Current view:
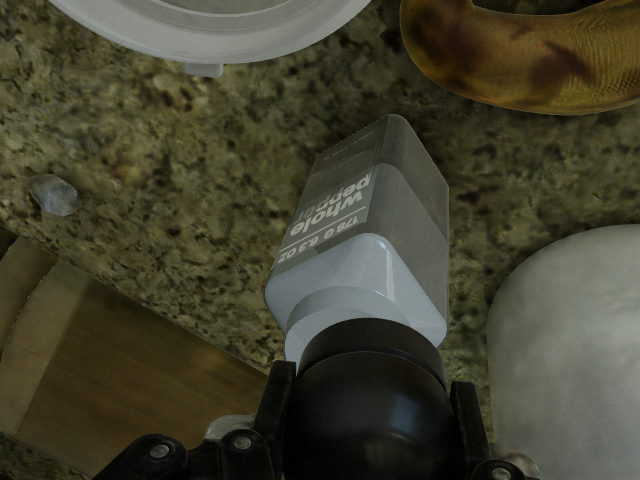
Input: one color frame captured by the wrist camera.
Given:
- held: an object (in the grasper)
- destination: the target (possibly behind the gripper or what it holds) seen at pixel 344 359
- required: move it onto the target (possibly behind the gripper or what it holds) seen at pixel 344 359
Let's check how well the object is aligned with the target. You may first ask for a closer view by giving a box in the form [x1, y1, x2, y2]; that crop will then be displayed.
[240, 130, 590, 480]
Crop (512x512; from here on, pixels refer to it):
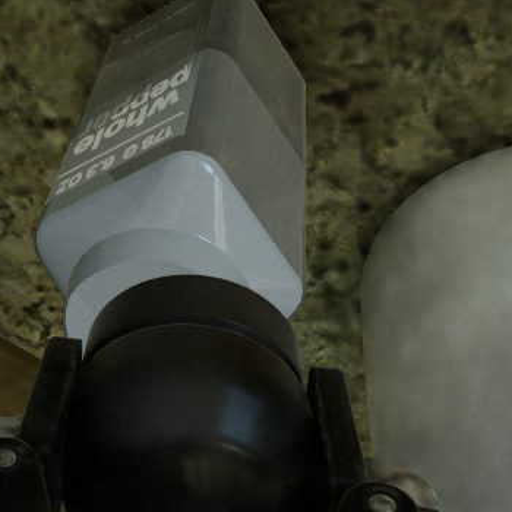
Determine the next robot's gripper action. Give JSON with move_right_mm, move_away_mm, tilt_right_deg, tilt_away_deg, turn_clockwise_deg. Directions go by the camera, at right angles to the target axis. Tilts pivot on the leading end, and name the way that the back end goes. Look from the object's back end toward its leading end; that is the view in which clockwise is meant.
{"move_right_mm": -9.4, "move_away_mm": -0.4, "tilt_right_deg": -3, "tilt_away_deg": 1, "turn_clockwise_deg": 0}
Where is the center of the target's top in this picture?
[153, 335]
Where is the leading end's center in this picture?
[192, 357]
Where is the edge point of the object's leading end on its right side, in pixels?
[300, 372]
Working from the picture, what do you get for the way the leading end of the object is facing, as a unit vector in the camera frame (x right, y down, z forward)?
[0.10, -0.53, 0.84]
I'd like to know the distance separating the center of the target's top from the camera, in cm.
21.3 cm
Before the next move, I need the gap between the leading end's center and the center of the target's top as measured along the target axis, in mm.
4 mm
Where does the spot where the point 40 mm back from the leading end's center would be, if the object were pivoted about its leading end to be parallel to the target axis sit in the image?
[171, 509]
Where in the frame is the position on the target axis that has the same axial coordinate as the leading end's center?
[150, 348]
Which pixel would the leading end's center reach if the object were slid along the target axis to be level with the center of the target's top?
[194, 343]
